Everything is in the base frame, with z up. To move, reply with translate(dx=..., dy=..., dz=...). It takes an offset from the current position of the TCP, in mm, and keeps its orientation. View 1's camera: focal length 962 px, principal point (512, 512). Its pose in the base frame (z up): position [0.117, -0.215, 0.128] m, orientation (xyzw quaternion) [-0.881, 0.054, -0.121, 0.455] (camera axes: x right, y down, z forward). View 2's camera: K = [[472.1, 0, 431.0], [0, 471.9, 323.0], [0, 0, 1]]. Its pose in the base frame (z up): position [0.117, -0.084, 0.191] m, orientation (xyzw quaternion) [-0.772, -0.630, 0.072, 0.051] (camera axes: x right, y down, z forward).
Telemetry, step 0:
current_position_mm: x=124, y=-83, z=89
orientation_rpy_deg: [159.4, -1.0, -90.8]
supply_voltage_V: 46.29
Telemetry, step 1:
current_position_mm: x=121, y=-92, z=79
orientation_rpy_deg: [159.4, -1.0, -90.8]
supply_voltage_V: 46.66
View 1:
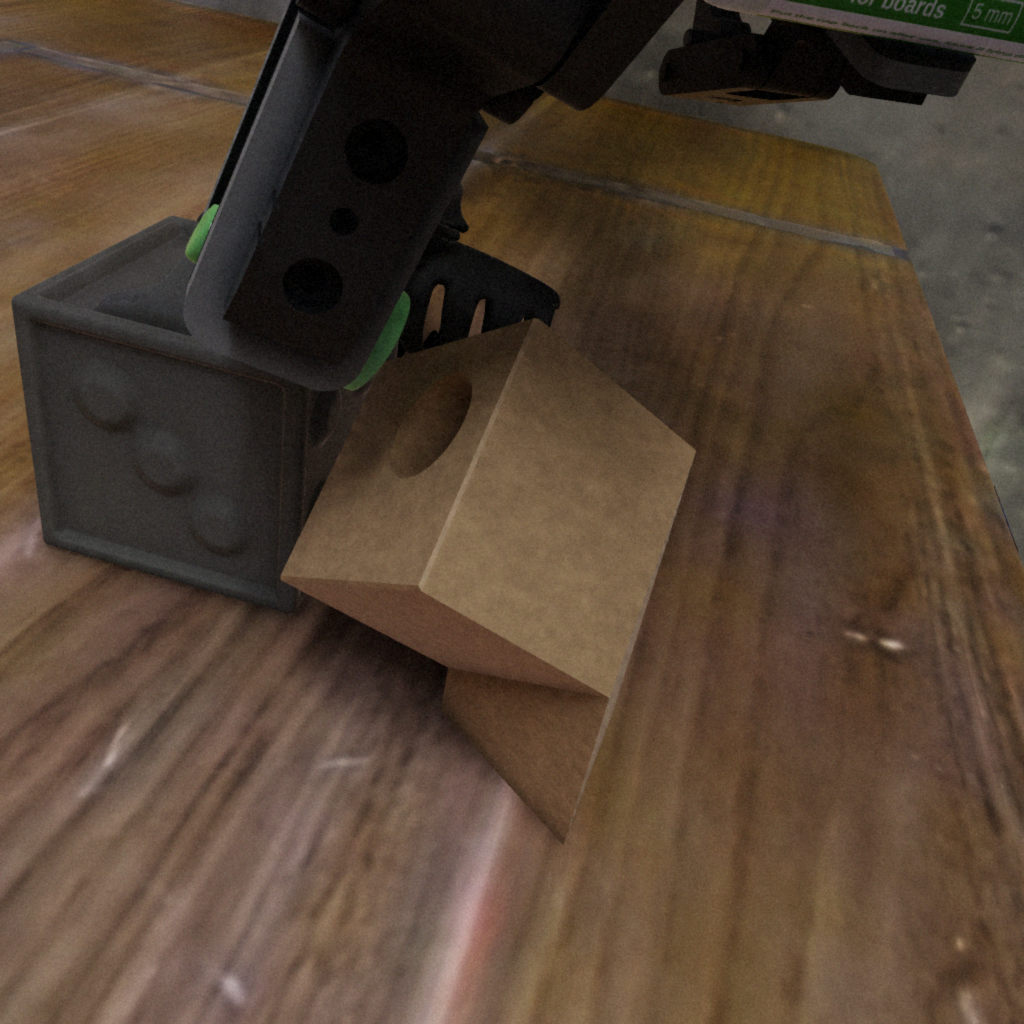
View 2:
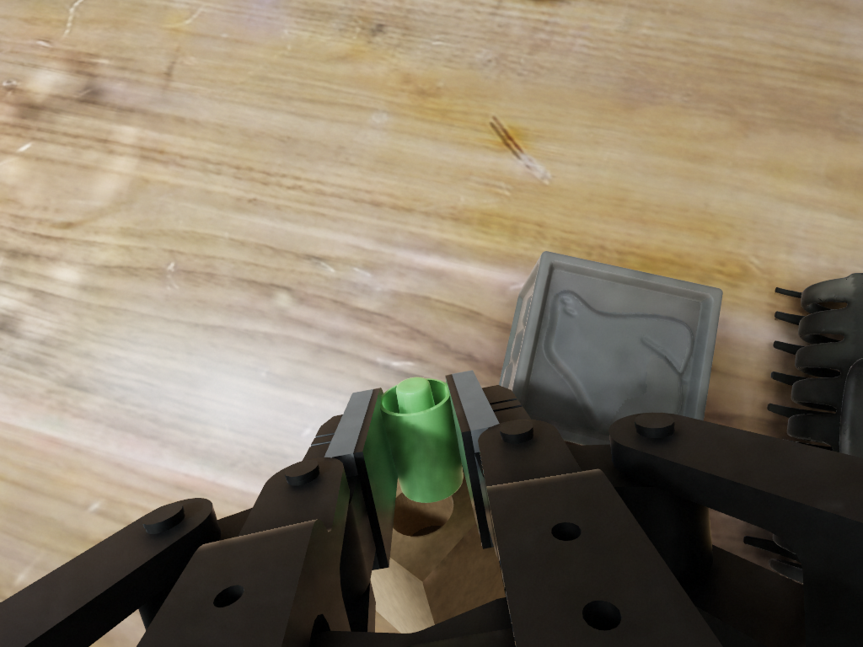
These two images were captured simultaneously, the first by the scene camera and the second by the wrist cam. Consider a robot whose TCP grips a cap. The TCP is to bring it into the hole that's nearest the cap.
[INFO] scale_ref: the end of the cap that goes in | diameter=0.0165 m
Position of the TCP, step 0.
x=124, y=-83, z=89

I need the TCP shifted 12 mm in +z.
translate(dx=0, dy=0, dz=12)

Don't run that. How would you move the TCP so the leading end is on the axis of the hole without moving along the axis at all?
translate(dx=-2, dy=-5, dz=-3)
